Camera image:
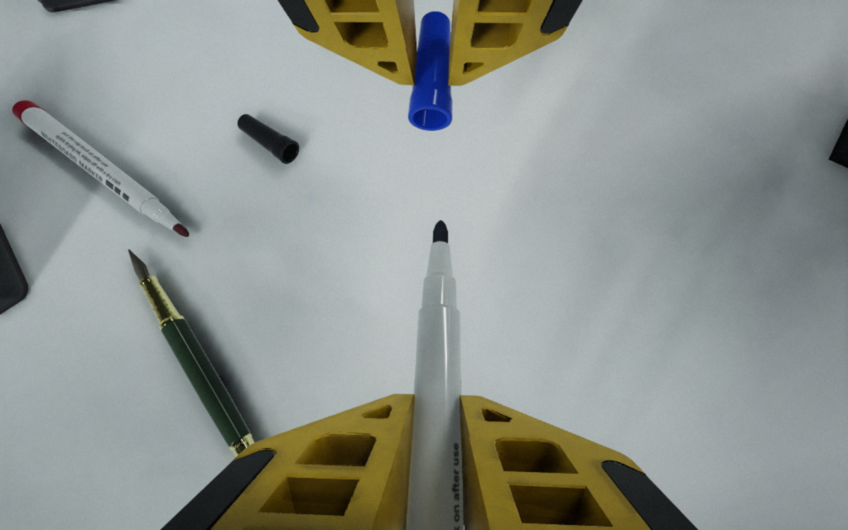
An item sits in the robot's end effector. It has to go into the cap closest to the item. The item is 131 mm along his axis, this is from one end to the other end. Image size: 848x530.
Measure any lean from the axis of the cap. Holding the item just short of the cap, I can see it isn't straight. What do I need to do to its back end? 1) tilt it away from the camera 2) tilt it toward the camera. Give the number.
1

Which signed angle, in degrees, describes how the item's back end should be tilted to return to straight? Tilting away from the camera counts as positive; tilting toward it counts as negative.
+16°

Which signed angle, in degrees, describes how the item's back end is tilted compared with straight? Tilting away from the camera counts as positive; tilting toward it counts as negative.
-16°

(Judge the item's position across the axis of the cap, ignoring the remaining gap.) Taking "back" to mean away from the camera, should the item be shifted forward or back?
forward

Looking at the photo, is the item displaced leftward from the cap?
No
